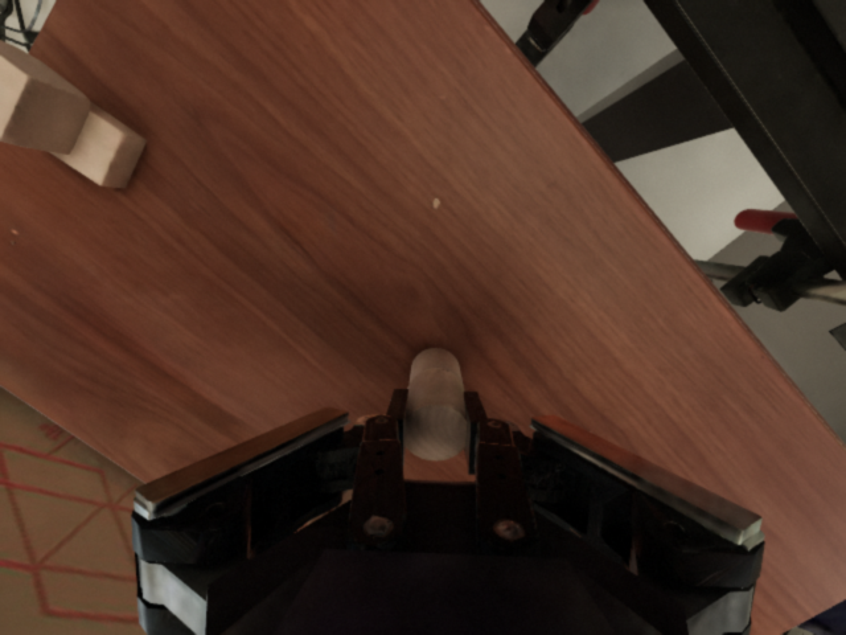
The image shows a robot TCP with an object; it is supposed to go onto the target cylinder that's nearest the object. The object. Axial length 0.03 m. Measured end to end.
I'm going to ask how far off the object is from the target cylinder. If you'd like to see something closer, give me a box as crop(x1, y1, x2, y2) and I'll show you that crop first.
crop(380, 310, 520, 450)
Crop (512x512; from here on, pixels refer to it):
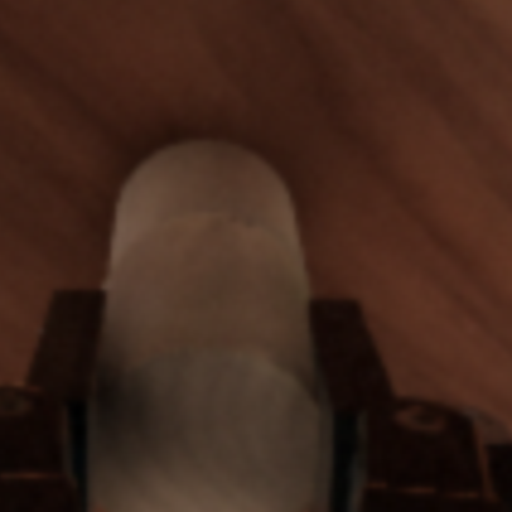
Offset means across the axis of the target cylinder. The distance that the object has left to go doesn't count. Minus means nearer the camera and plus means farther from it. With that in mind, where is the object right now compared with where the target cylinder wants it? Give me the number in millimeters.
-2.6 mm
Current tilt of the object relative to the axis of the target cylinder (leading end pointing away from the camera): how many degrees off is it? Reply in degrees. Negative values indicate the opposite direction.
-3
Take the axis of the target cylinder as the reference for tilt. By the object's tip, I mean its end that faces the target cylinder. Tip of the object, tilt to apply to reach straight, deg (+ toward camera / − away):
-3°
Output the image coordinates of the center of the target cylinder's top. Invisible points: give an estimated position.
[208, 310]
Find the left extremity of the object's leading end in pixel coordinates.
[101, 311]
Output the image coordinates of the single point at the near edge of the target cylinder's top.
[204, 214]
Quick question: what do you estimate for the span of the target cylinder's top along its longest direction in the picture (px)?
206
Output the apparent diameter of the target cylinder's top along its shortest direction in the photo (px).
185
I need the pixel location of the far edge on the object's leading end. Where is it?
[210, 397]
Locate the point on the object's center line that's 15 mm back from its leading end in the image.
[206, 374]
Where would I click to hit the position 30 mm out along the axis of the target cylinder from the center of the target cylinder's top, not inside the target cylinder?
[213, 436]
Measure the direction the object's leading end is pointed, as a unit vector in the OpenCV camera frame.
[0.03, -0.34, 0.94]
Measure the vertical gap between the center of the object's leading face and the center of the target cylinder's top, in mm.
4.3
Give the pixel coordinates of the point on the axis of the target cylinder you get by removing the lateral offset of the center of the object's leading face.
[209, 325]
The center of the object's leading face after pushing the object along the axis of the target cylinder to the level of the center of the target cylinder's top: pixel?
[205, 293]
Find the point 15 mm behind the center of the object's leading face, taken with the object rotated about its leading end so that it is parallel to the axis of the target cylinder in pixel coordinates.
[208, 367]
